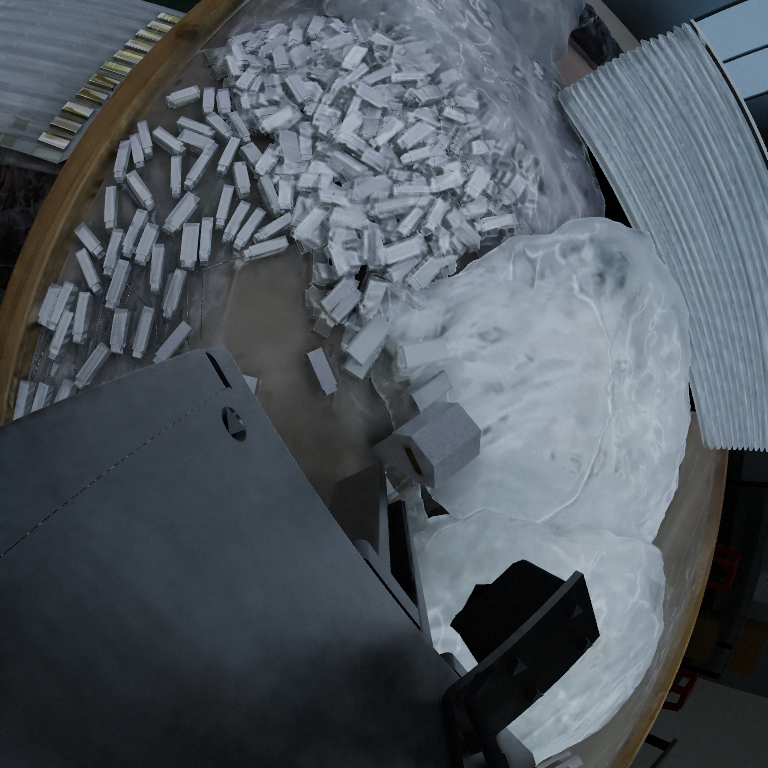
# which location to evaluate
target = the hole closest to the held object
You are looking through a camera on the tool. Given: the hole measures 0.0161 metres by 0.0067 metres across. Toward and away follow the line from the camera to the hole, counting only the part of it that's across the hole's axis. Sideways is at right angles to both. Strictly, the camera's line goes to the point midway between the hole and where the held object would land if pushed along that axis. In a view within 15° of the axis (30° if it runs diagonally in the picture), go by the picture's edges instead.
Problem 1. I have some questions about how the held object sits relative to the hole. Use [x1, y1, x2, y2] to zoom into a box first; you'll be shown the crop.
[350, 420, 450, 520]
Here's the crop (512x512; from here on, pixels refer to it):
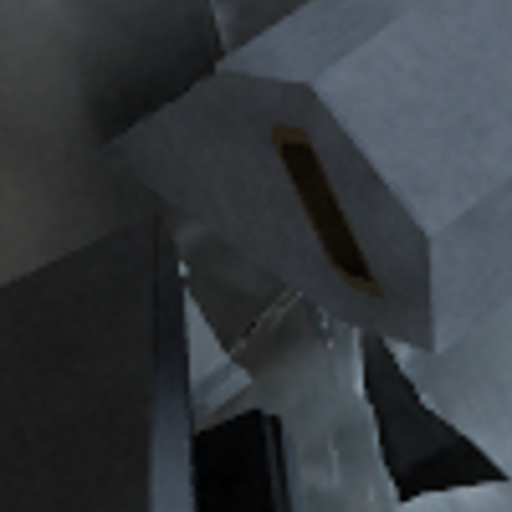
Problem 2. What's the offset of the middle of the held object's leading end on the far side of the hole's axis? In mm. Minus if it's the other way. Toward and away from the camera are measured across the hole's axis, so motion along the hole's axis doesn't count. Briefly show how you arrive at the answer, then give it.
Leading end at [205, 316], hole at [323, 210]
Gap along the axis ≈ 18.8 mm
Pushed straight in, it lands at [359, 206]
Its miss has a component of 31.0 px towards the camera
Scale that way ≈ 4.09 px/mm
Offset = 31.0 / 4.09 = 7.6 mm
So: -7.6
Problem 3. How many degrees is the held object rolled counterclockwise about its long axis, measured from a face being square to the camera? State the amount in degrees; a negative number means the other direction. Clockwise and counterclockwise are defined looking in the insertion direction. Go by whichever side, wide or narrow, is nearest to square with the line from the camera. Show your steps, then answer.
Across its leading end, its midline runs from [168, 254] to [241, 375]
Square to the camera, that would run from [158, 254] to [252, 377]
So it's rolled about 26° clockwise
So: -26
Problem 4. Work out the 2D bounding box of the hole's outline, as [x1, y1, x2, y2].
[281, 141, 372, 282]
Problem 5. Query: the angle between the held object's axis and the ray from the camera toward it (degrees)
76°
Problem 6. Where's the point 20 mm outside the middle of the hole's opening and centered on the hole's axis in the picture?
[164, 322]
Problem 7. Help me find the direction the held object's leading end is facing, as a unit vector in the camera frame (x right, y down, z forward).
[0.78, -0.51, 0.37]
